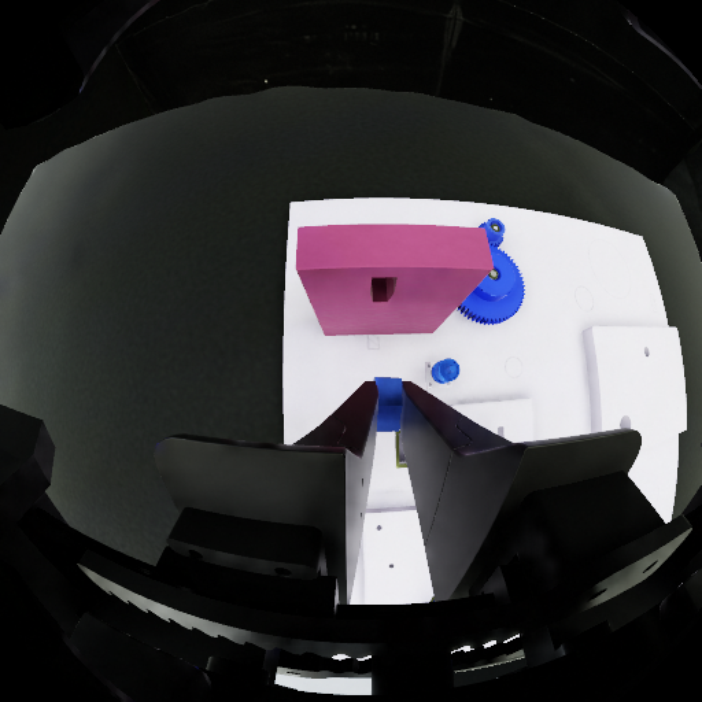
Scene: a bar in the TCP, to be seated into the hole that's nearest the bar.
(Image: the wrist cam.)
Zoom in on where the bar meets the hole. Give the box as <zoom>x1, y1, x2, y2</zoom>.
<zoom>300, 240, 510, 450</zoom>
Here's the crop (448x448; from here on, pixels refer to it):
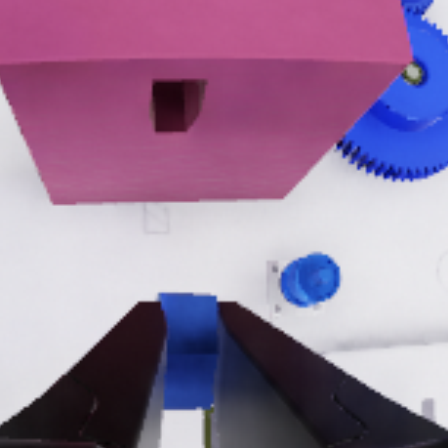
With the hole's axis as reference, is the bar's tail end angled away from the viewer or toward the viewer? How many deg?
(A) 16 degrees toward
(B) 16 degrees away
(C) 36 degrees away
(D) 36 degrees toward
A
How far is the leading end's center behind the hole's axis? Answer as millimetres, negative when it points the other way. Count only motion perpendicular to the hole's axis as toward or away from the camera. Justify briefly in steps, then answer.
Leading end at [182, 290], hole at [175, 109]
Gap along the axis ≈ 35.1 mm
Pushed straight in, it lands at [174, 109]
Its miss has a component of 0.2 px away from the viewer
Scale that way ≈ 1.93 px/mm
Offset = 0.2 / 1.93 = 0.1 mm
Final answer: 0.1
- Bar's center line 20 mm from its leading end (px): [184, 398]
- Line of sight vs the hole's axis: 68 degrees
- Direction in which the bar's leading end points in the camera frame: [0.02, -0.90, 0.44]
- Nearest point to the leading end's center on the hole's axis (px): [184, 290]
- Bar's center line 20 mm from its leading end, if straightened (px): [186, 400]
